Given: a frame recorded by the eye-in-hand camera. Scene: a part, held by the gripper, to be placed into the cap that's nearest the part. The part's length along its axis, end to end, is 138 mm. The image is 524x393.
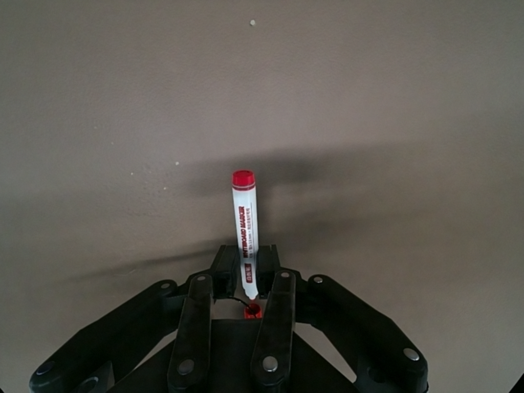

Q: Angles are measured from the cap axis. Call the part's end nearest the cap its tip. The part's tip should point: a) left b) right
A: a
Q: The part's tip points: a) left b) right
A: b
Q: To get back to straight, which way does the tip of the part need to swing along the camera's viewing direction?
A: Toward the camera
